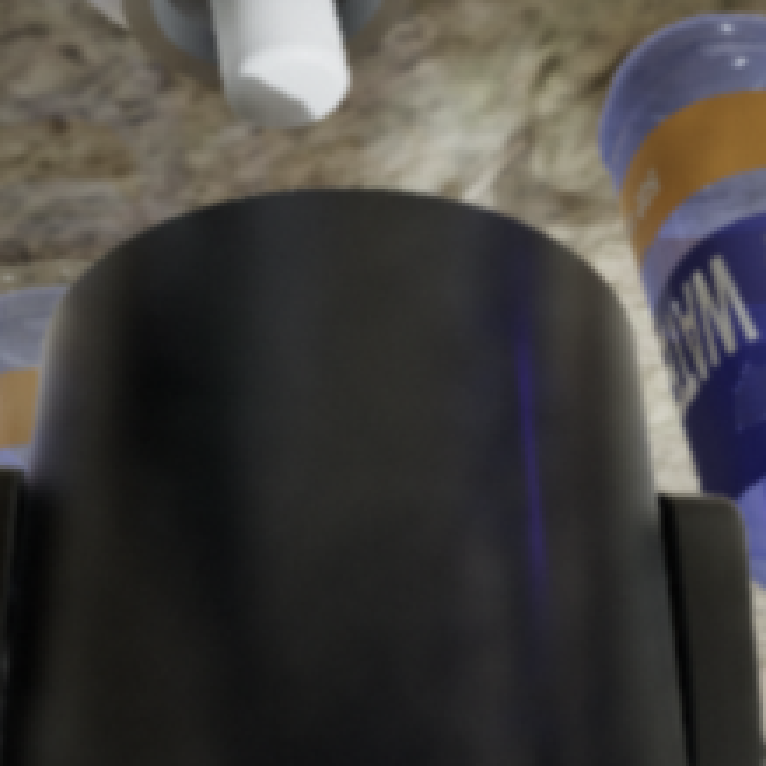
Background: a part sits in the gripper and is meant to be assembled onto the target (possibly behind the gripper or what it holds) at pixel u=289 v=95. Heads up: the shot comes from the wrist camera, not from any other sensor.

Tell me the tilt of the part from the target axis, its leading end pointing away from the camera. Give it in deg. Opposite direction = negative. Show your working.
If it were straight, the part would be seen about 61° from end-on
It's seen about 56° from end-on
Its rear end leans 61 - 56 = 5° toward the camera, so its leading end points away from the camera
Answer: 5
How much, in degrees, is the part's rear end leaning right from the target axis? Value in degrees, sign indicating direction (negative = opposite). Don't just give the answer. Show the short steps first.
Leading end at (339, 380)
30 mm back along its center line: (342, 704)
If it were straight, that would be at (398, 710)
The difference has a component of 53.7 px left
At about 12.92 px/mm, that's 53.7 / 12.92 = 4.2 mm
Its rear end leans asin(4.2 / 30) = 8° that way, so its leading end points right
Answer: -8
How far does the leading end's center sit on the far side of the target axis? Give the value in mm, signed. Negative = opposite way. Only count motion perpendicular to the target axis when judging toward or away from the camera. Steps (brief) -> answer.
Leading end at (339, 380), target at (289, 95)
Gap along the axis ≈ 30.2 mm
Pushed straight on, it lands at (291, 112)
Its miss has a component of 16.7 px away from the camera
Scale that way ≈ 6.58 px/mm
Offset = 16.7 / 6.58 = 2.5 mm
Answer: 2.5
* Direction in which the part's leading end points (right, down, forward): [0.00, -0.81, 0.58]
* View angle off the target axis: 50°
